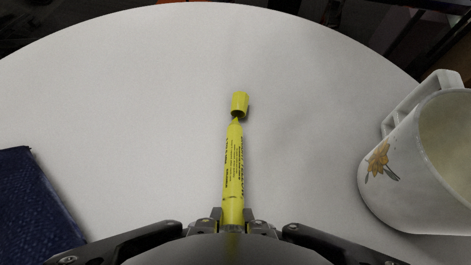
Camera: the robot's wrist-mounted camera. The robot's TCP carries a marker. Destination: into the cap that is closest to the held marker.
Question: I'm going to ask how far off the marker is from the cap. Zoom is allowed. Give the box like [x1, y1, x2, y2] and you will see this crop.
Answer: [190, 90, 290, 190]
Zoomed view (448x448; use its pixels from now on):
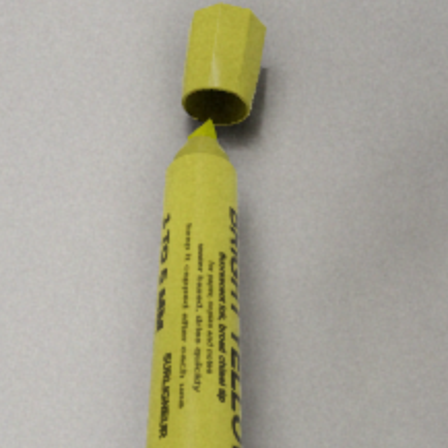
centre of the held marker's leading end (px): [204, 123]
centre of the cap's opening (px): [215, 107]
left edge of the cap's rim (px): [184, 102]
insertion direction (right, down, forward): [0.13, -0.87, 0.47]
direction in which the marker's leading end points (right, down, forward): [0.02, -0.77, 0.64]
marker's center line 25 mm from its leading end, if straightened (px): [189, 219]
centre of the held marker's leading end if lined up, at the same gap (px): [213, 123]
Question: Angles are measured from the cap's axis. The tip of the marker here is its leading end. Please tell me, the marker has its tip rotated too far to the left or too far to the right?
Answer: Too far to the left.
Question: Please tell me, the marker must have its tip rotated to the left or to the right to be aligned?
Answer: To the right.
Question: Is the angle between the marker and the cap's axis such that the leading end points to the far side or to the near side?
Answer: far side
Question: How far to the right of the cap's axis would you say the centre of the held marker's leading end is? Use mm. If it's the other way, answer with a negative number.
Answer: -2
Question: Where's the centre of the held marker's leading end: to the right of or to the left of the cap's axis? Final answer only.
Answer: left
